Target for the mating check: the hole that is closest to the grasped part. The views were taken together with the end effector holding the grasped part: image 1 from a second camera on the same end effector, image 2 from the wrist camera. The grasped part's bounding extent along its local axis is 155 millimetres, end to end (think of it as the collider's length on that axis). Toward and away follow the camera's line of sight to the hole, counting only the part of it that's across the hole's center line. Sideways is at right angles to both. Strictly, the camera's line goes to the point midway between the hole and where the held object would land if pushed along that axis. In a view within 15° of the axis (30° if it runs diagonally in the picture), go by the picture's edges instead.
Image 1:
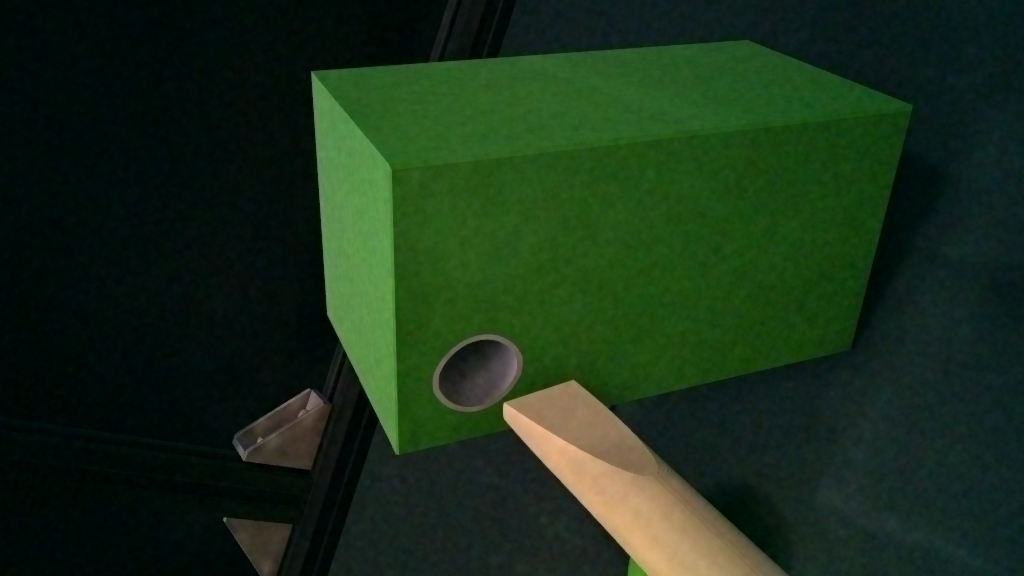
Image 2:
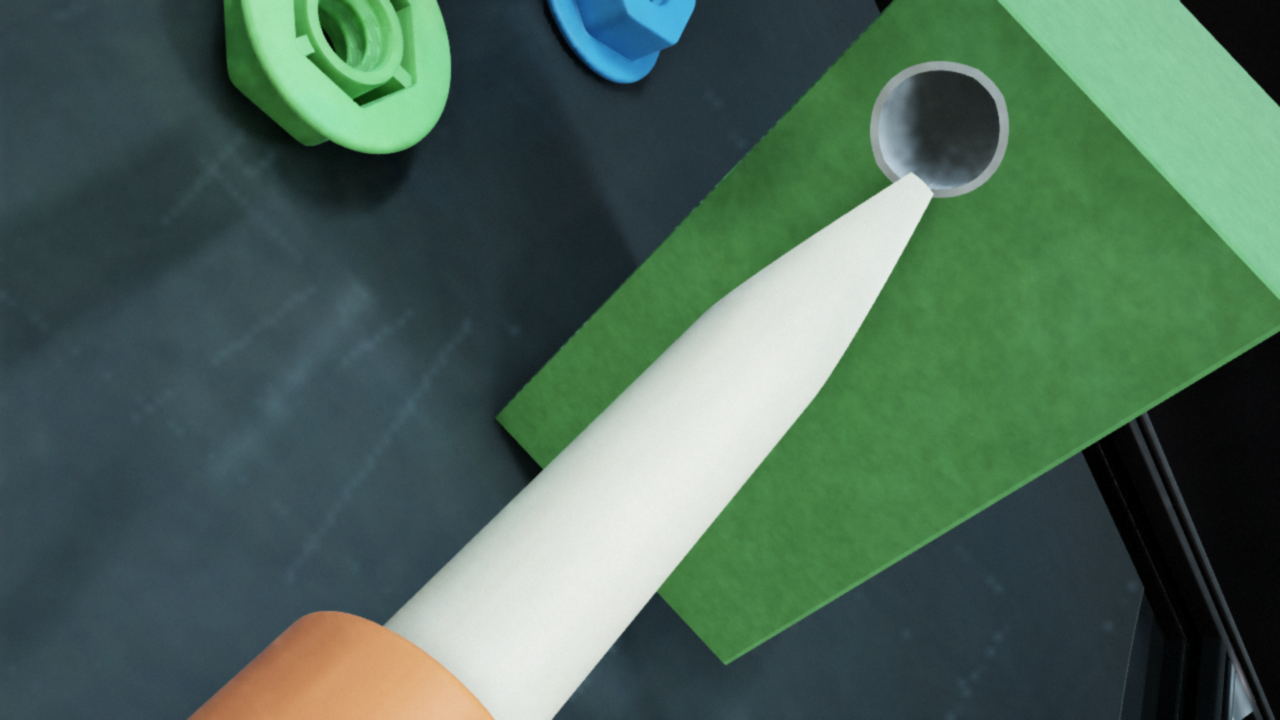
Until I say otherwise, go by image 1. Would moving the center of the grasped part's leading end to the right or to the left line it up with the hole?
left
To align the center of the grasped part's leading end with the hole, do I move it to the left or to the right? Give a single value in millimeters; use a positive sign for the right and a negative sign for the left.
-5.5
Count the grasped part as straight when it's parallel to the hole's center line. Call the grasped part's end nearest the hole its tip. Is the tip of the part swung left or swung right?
It's swung left.
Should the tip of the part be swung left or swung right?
It should be swung right.
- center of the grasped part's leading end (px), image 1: (537, 397)
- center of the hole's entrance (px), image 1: (478, 373)
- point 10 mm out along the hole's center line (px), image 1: (501, 406)
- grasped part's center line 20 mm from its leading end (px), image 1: (609, 469)
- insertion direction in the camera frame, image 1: [-0.40, -0.45, 0.80]
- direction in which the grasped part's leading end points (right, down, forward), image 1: [-0.49, -0.42, 0.76]
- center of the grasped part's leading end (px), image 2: (885, 217)
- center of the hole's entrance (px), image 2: (937, 131)
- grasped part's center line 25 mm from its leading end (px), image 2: (778, 334)
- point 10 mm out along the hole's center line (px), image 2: (908, 159)
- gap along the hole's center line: 13.3 mm
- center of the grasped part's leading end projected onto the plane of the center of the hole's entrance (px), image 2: (924, 176)
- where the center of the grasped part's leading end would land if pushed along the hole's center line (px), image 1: (505, 354)
